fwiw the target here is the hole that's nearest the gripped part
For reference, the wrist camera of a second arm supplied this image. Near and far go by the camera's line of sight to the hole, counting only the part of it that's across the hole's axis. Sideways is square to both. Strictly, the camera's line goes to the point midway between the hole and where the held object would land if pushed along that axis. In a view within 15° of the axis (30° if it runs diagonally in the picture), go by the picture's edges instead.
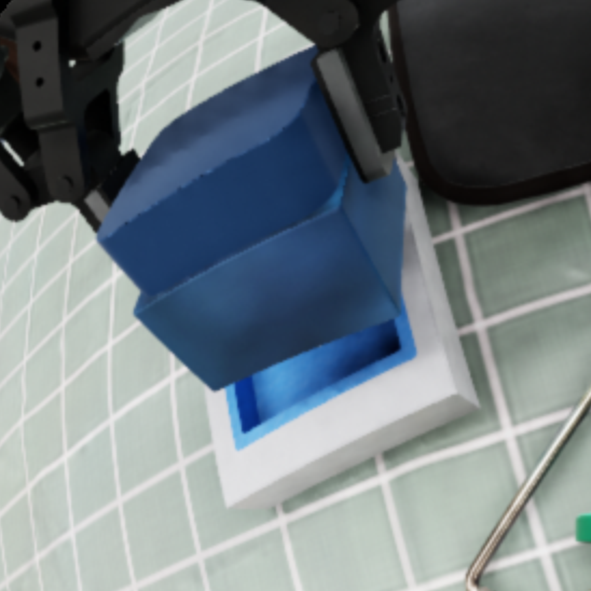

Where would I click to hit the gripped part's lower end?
[310, 278]

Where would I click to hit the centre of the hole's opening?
[299, 307]

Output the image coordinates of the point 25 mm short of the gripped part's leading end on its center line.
[271, 220]

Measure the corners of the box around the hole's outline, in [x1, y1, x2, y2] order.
[221, 189, 401, 435]

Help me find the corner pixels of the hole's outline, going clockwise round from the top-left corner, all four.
[221, 276], [366, 189], [401, 349], [242, 435]

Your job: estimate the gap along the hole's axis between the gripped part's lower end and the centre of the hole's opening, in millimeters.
14

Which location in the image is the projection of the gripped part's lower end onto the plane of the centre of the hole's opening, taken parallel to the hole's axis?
[332, 294]

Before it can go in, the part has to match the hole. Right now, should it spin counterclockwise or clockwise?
counterclockwise

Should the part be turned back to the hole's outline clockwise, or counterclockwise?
counterclockwise

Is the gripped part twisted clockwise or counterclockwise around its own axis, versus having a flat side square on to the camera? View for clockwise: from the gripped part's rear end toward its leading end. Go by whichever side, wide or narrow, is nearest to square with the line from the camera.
clockwise

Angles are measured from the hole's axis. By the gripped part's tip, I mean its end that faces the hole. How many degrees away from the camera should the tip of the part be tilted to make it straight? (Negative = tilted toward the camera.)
13°

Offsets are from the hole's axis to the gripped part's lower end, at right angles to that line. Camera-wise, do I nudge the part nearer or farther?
farther

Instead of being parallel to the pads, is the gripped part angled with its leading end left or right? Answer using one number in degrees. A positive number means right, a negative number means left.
0
